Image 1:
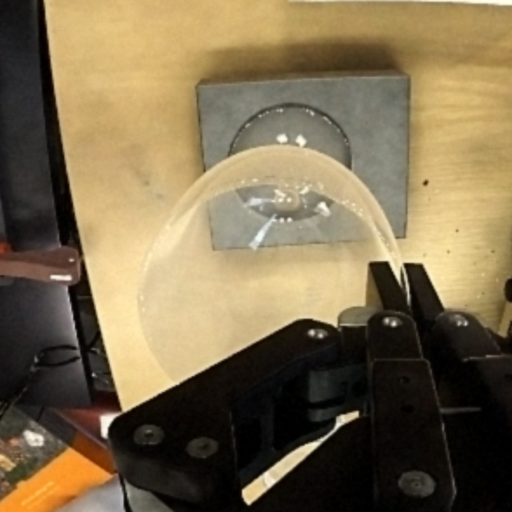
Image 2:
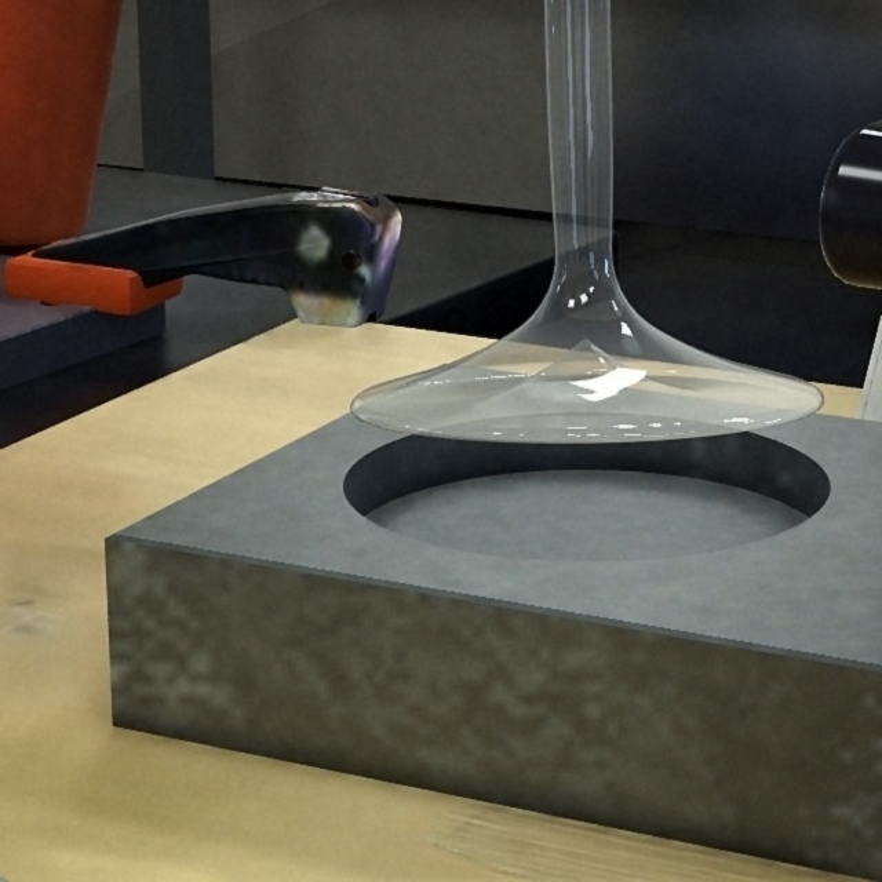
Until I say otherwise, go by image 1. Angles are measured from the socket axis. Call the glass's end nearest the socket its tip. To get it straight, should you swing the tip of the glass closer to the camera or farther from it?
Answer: closer
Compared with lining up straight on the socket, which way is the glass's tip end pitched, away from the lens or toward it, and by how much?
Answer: Away from the lens, 6.9°
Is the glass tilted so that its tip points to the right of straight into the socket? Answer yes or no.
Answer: yes
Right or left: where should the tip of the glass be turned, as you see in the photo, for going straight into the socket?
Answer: left
